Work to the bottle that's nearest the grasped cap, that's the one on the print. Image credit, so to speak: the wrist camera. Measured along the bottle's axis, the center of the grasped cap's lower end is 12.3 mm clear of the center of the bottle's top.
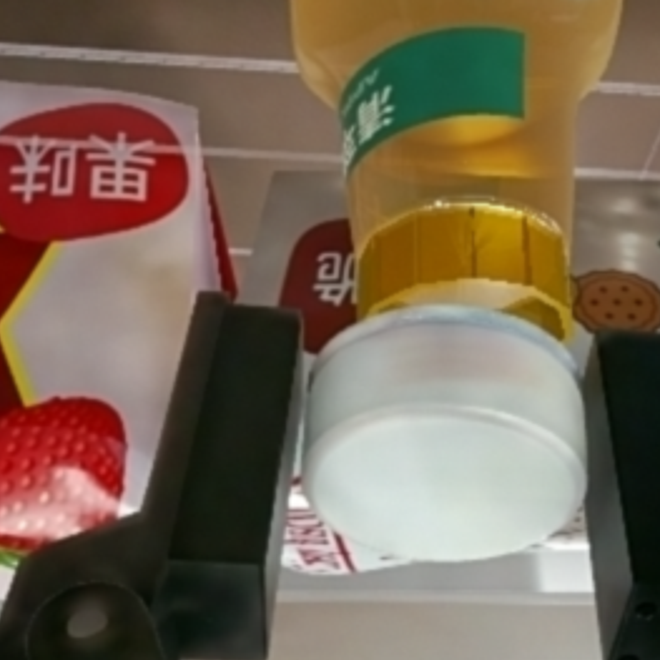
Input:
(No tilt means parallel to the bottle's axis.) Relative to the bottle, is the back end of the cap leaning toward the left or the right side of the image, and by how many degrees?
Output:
Toward the left side, 2 degrees
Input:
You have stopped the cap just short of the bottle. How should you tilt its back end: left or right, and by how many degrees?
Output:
Right, 2°
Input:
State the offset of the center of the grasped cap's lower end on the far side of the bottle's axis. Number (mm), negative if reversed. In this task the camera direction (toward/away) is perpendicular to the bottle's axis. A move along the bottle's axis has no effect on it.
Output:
-5
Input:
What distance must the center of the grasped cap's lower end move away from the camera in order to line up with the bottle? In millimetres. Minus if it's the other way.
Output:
5
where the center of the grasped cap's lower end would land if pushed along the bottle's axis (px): (443, 318)
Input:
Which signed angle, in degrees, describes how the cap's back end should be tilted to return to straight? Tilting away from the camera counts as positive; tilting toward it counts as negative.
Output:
+12°
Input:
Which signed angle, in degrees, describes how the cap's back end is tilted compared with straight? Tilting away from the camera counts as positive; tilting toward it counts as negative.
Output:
-12°
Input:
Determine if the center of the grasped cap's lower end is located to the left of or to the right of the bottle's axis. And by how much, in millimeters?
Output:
left, 3 mm
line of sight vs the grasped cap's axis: 53°
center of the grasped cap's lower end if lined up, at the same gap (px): (468, 408)
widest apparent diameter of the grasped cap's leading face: 275 px
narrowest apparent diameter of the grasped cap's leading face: 166 px
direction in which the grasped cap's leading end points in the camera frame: [0.01, -0.76, 0.65]
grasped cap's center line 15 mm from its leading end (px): (443, 482)
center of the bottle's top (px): (466, 334)
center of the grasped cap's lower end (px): (445, 392)
